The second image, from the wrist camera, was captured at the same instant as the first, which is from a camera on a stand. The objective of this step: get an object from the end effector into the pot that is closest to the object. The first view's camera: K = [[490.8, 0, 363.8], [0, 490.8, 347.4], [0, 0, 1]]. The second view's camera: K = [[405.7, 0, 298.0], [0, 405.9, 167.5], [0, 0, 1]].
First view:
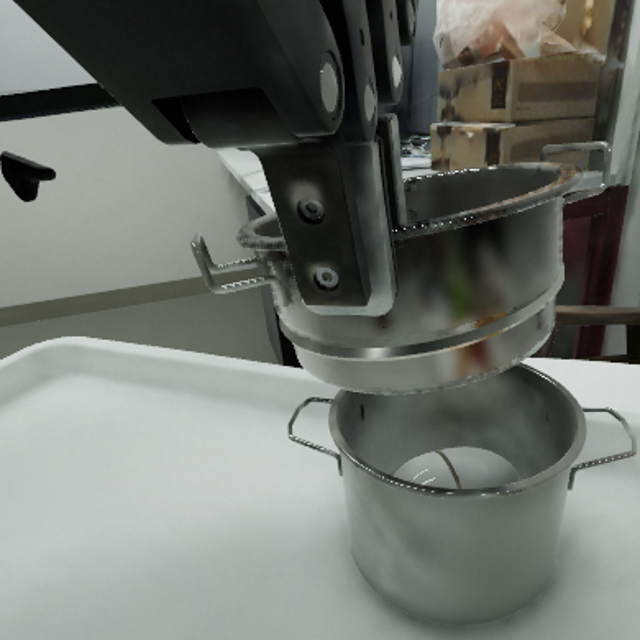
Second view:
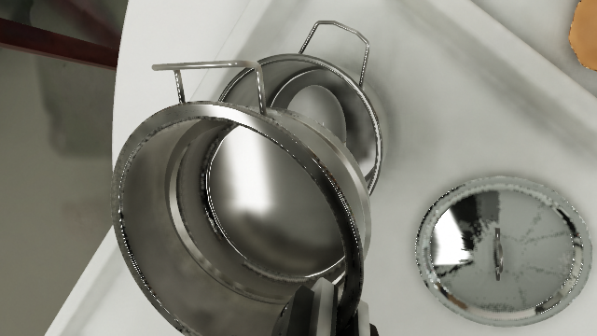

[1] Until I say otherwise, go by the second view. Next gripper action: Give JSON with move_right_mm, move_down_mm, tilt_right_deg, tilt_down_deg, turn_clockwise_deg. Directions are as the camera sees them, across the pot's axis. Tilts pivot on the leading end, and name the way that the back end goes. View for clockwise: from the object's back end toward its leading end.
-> {"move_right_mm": -8.4, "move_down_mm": -15.6, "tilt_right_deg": 5, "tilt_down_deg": -6, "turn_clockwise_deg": 0}
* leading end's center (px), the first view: (422, 335)
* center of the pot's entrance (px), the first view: (452, 406)
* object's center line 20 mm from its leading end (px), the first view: (413, 277)
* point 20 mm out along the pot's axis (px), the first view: (453, 361)
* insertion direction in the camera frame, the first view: [0.06, 0.89, 0.45]
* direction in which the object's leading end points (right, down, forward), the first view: [0.19, 0.90, 0.40]
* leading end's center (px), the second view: (279, 199)
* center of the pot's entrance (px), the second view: (289, 149)
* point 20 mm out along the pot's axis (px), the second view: (275, 156)
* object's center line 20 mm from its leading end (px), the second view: (258, 218)
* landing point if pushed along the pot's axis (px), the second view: (304, 179)
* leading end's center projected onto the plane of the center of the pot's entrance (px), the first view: (423, 427)
